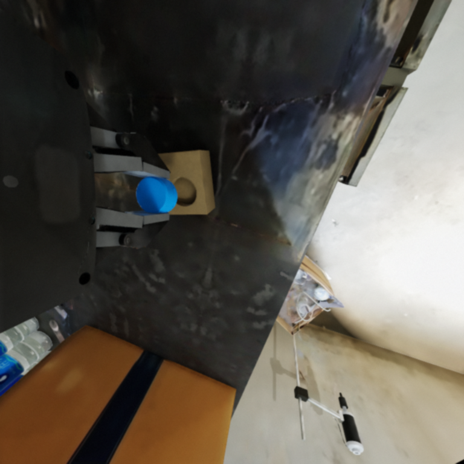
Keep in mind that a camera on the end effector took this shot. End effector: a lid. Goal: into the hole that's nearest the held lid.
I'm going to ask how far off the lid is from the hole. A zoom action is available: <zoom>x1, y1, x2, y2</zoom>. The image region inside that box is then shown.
<zoom>120, 140, 220, 240</zoom>
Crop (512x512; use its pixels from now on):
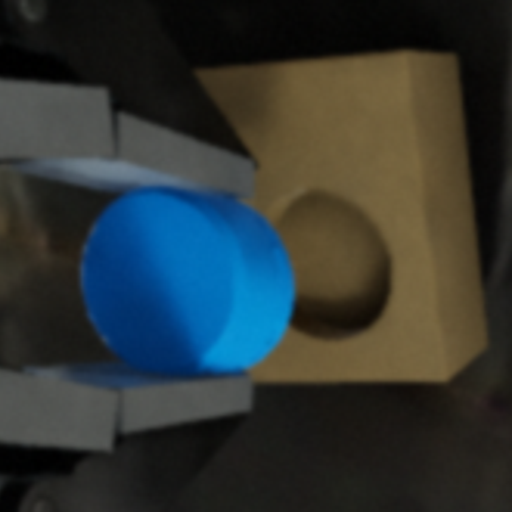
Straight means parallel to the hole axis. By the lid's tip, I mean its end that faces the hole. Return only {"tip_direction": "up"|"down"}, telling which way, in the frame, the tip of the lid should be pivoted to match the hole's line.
{"tip_direction": "up"}
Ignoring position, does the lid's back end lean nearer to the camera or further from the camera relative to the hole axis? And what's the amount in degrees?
nearer, 4°
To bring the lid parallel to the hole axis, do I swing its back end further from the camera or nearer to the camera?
further
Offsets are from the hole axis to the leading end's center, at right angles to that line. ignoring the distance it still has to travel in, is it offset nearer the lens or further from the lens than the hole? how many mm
nearer the lens, 1.2 mm
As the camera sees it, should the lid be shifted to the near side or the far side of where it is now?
the far side
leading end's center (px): (215, 285)
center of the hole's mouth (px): (321, 267)
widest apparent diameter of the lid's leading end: 178 px
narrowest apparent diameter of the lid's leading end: 153 px
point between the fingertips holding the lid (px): (177, 283)
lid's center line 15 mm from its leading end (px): (159, 282)
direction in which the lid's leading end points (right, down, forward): [0.22, -0.16, 0.96]
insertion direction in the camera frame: [0.22, -0.38, 0.90]
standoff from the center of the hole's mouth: 38.3 mm
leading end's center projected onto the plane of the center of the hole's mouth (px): (319, 249)
